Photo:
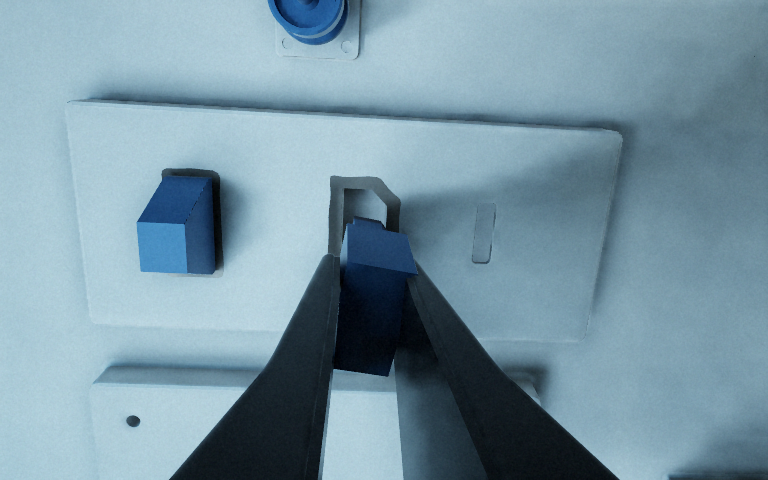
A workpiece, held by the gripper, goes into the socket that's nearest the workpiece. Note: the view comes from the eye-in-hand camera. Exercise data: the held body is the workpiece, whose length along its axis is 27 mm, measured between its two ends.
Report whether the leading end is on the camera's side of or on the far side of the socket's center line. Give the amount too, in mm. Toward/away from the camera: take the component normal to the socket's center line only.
4.2 mm to the far side
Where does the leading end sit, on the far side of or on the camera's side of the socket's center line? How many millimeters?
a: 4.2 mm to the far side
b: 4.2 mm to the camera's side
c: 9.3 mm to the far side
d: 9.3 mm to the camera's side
a
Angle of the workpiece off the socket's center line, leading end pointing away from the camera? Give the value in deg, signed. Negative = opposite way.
-7.2
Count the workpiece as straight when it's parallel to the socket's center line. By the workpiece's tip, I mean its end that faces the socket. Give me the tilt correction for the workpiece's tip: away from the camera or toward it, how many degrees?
Away from the camera, 7.2°
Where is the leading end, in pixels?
(363, 254)
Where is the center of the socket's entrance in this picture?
(363, 230)
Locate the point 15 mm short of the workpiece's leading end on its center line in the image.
(366, 288)
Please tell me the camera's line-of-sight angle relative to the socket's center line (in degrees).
15.7
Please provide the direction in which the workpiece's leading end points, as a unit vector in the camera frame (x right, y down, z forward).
[-0.07, -0.41, 0.91]
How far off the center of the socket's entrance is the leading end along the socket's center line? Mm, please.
4.0 mm
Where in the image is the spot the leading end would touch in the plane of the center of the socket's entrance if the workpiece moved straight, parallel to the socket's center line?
(363, 248)
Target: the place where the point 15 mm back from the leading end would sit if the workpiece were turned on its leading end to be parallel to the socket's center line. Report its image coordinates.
(363, 279)
